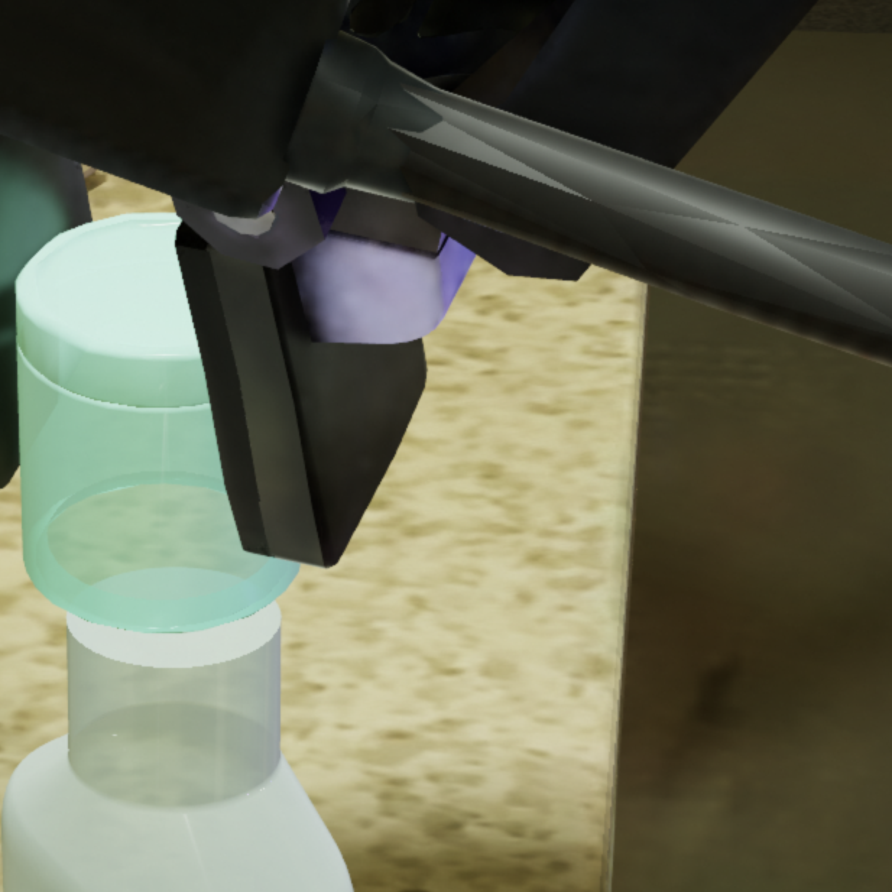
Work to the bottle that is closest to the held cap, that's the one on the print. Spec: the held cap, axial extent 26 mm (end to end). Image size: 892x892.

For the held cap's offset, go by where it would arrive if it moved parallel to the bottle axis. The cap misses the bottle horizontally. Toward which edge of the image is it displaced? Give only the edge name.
left

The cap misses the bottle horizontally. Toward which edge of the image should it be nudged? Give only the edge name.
right

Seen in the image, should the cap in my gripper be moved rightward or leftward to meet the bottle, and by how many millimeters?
Rightward, 0.9 mm

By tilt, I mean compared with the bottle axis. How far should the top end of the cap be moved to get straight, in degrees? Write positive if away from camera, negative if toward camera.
+7°

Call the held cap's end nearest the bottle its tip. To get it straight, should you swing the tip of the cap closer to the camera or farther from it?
closer

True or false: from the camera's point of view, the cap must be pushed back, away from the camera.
True

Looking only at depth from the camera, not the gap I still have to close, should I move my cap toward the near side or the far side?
Toward the far side.
